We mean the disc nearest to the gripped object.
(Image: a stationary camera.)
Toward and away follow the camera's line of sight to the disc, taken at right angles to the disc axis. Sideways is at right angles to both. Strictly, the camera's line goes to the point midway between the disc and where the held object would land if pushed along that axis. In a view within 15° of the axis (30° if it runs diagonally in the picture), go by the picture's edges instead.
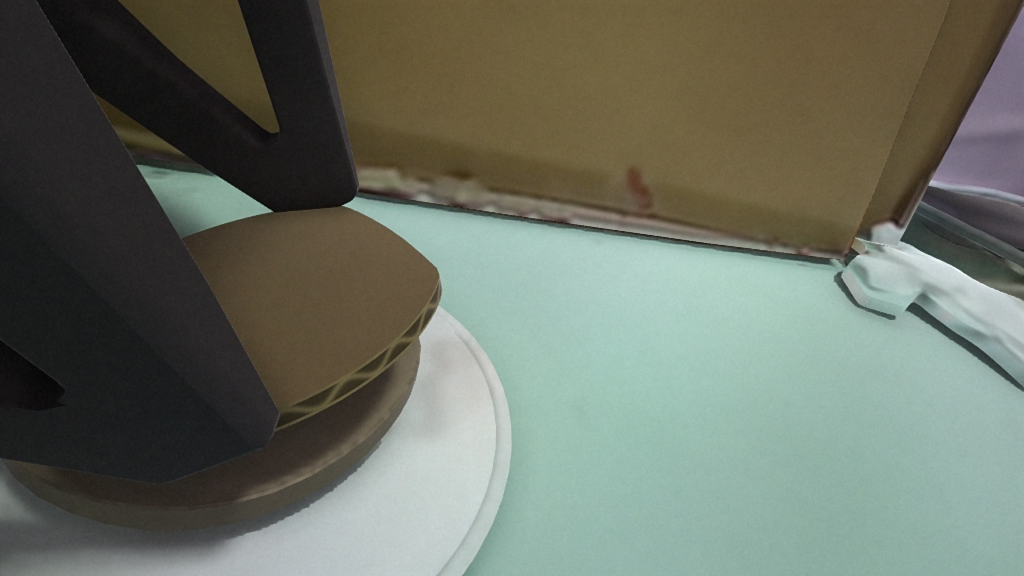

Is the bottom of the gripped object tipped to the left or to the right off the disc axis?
Right
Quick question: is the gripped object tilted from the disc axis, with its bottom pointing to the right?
Yes
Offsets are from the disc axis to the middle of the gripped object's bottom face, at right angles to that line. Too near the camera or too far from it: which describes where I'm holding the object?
Too near the camera.
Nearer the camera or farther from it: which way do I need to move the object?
Farther from it.
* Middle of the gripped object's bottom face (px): (261, 302)
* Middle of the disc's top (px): (243, 343)
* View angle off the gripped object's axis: 61°
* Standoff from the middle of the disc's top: 10.0 mm
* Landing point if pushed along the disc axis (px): (261, 353)
